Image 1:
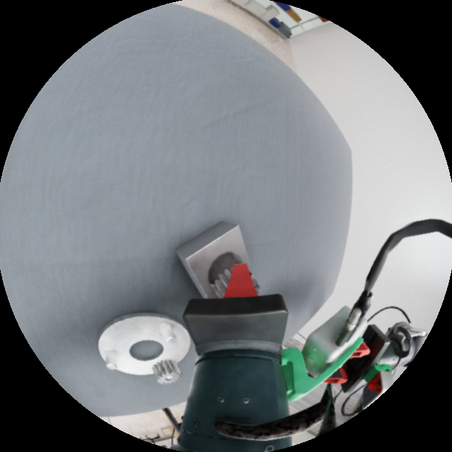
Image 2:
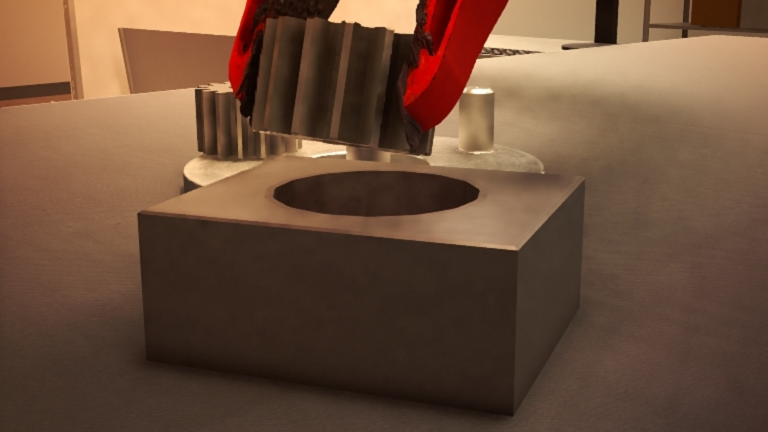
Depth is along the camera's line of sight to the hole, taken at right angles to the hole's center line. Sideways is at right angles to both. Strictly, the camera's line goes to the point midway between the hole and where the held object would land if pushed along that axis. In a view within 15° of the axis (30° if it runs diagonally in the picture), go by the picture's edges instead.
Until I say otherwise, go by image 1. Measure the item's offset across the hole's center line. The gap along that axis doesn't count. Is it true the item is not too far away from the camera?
No
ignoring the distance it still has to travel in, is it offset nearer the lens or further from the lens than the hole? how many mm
further from the lens, 7.8 mm
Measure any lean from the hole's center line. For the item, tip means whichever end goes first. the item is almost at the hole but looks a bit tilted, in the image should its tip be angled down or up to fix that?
its tip should be angled down.
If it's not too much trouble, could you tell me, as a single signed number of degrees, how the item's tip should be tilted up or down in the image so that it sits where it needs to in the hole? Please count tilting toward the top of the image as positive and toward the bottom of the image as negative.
-11°
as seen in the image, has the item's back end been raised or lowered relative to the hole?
it's been lowered.
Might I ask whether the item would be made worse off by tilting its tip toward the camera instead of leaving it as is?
No
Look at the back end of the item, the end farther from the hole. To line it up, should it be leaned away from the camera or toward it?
Away
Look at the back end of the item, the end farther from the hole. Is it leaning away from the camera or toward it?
Toward it
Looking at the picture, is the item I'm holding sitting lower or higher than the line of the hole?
lower
